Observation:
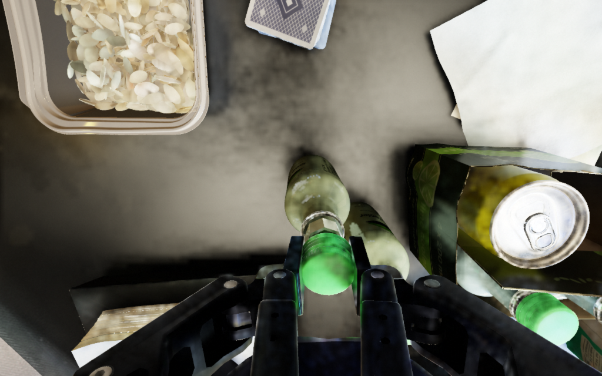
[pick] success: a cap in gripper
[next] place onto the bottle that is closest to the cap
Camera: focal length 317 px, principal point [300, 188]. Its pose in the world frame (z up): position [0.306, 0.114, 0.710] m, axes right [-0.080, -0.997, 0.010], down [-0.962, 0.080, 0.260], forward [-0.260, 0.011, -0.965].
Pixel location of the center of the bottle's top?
[325, 245]
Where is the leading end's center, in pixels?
[326, 252]
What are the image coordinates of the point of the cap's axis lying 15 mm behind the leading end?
[327, 272]
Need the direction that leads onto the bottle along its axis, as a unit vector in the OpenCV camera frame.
[-0.01, -0.26, 0.97]
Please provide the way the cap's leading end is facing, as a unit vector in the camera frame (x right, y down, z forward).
[0.06, -0.42, 0.90]
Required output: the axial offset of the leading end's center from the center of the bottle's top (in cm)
0.71 cm
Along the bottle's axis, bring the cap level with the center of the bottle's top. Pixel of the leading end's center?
[325, 246]
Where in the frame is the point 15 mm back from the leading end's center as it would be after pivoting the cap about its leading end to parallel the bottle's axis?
[329, 267]
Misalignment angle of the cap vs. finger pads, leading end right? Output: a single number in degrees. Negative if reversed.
0
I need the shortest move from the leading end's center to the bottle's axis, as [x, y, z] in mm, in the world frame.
[0.6, 0.2, 0.0]
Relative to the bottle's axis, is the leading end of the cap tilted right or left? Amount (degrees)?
right, 6°
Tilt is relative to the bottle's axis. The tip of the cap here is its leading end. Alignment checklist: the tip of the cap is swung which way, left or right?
right
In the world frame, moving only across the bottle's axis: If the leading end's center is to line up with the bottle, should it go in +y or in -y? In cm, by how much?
+y, 0.02 cm
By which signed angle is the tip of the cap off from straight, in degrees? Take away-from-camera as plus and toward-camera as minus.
-9°
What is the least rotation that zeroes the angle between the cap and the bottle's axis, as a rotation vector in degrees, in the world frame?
[5, 10, 0]
